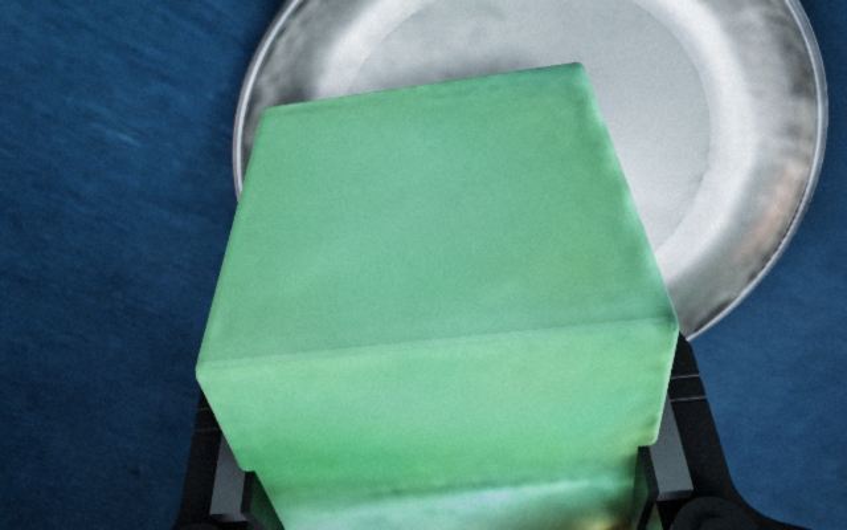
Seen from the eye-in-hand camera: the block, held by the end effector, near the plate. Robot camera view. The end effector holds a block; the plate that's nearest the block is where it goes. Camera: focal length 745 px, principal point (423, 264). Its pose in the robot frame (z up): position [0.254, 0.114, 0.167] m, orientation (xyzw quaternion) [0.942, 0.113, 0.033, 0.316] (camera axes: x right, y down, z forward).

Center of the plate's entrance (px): (523, 194)
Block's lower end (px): (434, 212)
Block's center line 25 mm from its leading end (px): (435, 288)
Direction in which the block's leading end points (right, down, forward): [0.01, -0.68, 0.73]
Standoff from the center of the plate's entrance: 6 mm
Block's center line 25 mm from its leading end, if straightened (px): (435, 278)
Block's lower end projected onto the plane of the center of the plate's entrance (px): (434, 198)
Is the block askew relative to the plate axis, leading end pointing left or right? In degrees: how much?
0.7° right
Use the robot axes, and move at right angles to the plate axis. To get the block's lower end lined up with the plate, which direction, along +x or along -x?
+x
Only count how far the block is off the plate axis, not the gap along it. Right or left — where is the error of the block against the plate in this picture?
Left
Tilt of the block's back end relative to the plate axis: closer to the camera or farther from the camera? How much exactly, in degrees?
5.9° farther
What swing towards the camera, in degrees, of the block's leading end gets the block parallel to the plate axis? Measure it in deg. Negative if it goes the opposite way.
-5.9
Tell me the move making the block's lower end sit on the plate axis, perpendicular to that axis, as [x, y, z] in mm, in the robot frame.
[20.4, 6.1, 0.0]
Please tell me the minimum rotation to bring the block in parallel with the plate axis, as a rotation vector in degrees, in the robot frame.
[-6, -1, 0]
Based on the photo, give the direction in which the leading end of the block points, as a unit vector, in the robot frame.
[-0.02, 0.10, -0.99]
